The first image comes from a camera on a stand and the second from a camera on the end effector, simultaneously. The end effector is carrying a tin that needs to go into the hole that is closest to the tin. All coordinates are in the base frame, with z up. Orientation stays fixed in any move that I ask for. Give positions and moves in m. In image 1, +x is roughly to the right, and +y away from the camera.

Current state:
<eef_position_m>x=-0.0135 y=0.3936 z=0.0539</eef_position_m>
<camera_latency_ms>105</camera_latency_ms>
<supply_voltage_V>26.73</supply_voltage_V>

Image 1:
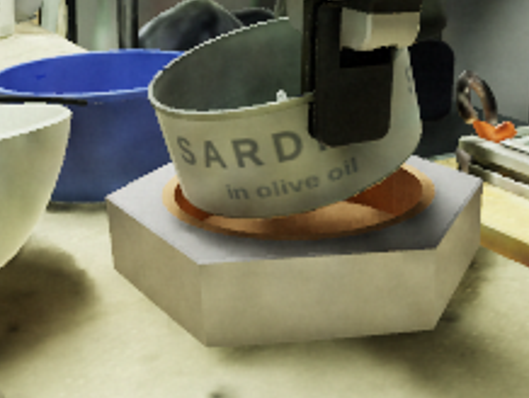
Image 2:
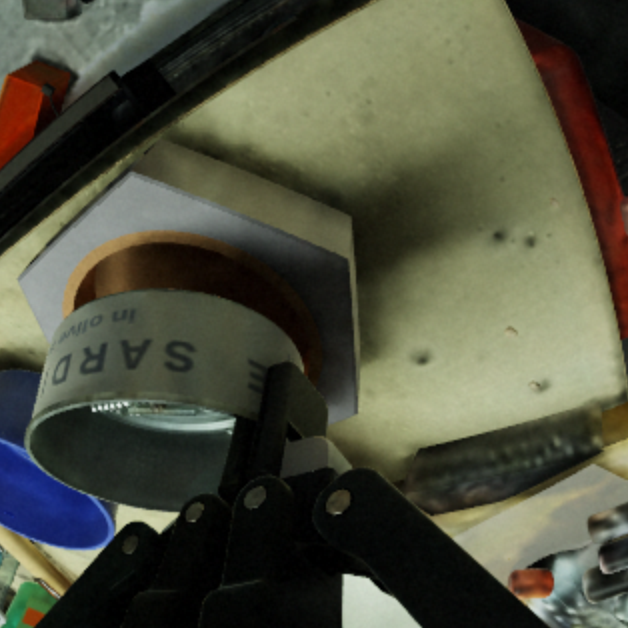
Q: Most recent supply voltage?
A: 26.73 V
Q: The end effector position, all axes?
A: x=-0.0135 y=0.3936 z=0.0539
